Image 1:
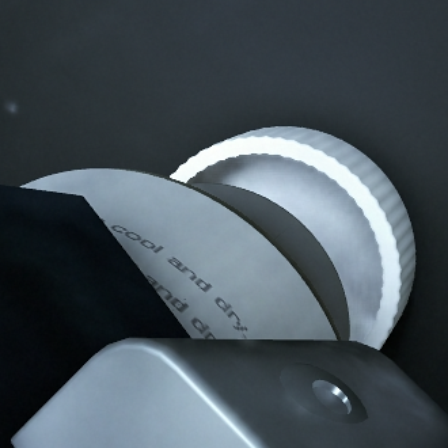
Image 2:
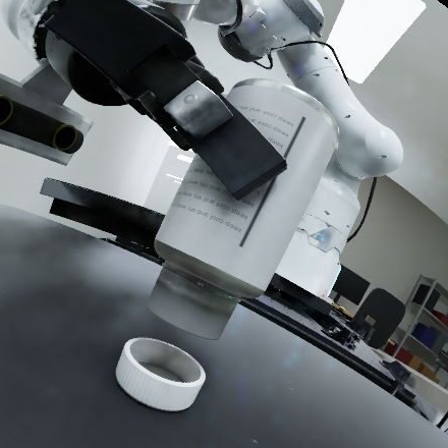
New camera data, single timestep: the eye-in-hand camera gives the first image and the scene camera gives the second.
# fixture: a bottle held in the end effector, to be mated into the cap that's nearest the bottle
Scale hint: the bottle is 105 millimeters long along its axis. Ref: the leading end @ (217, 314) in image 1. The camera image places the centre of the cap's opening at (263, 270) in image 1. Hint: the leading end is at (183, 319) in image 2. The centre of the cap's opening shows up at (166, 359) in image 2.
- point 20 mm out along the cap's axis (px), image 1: (218, 308)
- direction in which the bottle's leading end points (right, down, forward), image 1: [0.42, -0.24, 0.87]
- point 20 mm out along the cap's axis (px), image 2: (183, 321)
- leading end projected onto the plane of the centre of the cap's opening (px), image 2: (166, 359)
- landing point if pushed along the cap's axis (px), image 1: (263, 275)

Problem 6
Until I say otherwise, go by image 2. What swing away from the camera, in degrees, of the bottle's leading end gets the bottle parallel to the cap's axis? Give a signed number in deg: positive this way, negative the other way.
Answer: +4

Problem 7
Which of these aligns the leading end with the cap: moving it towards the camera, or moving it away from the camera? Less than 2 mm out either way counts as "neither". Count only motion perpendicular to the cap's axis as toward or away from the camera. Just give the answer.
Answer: neither

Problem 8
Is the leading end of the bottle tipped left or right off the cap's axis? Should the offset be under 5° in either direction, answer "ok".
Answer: ok

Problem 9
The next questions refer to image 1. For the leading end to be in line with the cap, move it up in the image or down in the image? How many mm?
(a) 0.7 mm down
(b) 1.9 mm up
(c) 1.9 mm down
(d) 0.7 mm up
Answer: d
